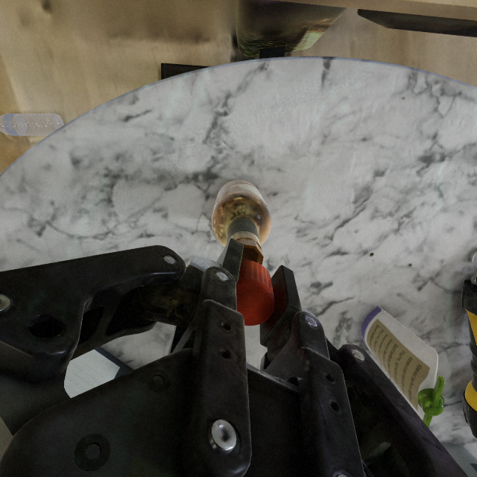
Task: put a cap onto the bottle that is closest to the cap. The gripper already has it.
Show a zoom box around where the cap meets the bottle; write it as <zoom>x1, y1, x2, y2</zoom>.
<zoom>190, 210, 300, 320</zoom>
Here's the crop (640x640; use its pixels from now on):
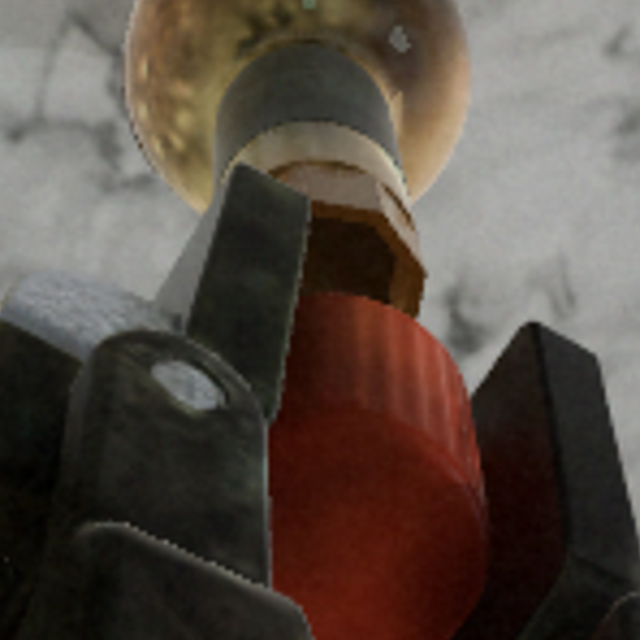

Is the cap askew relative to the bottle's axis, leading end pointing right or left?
right

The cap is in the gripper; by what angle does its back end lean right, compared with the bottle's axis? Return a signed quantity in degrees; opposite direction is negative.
-5

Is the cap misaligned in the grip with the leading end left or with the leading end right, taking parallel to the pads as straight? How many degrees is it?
1 degree left

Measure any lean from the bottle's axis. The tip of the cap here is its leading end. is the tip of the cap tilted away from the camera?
no

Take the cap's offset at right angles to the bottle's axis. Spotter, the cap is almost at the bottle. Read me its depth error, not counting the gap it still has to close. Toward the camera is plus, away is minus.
-3.5 mm

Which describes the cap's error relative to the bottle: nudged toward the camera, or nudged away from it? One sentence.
It's nudged away from the camera.

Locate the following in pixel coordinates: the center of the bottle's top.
(325, 294)

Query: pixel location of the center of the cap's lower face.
(335, 417)

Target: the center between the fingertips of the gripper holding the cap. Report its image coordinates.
(357, 347)

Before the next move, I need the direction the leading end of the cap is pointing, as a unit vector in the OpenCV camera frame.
[0.06, -0.39, 0.92]

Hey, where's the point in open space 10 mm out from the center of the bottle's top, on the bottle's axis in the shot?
(330, 334)

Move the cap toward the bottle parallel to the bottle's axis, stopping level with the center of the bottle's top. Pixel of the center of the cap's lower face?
(325, 329)

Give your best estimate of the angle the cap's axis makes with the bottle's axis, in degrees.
8
